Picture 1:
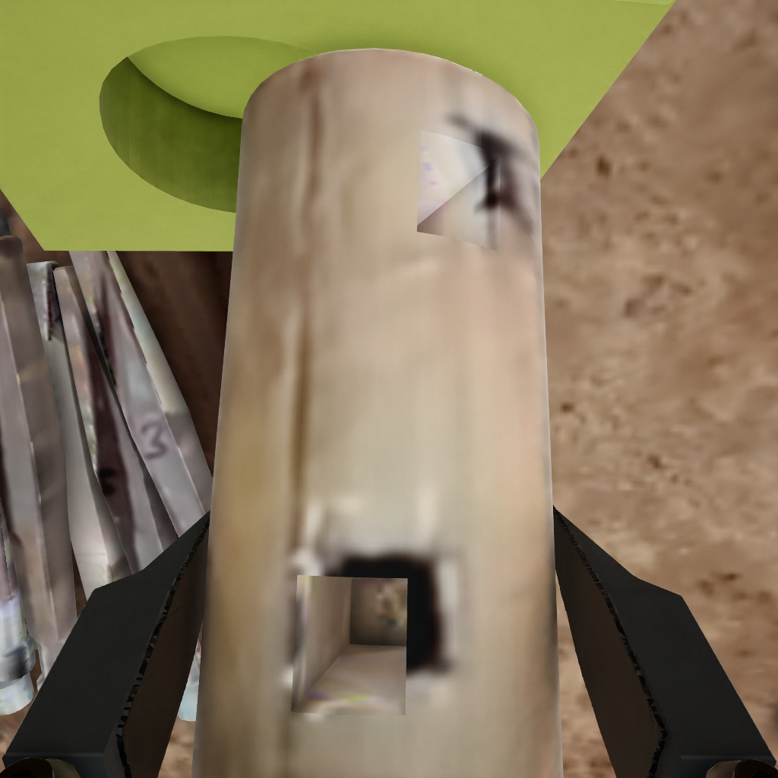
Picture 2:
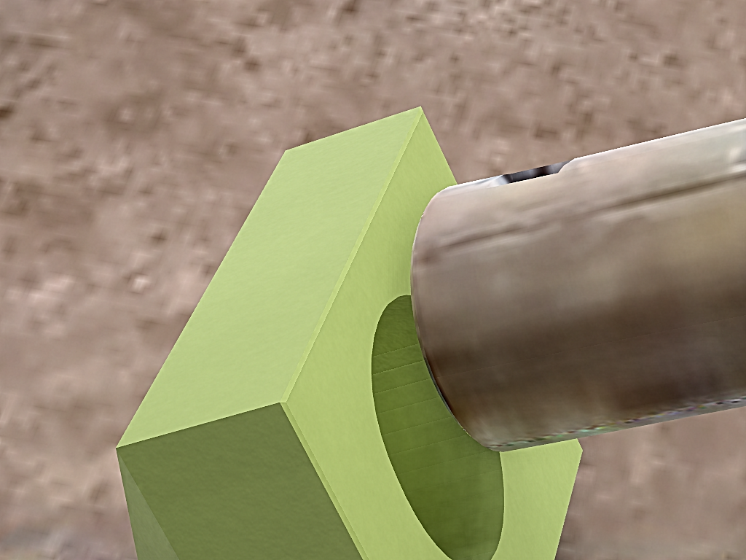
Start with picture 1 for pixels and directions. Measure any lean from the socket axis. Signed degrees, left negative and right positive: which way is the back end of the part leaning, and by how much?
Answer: -6°
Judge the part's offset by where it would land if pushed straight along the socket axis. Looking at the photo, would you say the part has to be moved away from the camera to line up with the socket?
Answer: Yes
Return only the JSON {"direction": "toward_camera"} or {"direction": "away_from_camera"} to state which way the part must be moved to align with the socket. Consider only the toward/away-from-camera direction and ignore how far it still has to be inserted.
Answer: {"direction": "away_from_camera"}
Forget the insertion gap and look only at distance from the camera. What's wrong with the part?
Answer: Too close to the camera.
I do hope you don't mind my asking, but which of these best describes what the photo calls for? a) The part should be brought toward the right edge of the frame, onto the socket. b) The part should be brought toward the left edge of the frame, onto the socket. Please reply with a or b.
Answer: b
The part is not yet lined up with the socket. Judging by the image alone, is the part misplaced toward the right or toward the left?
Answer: Toward the right
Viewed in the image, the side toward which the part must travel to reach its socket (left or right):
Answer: Left
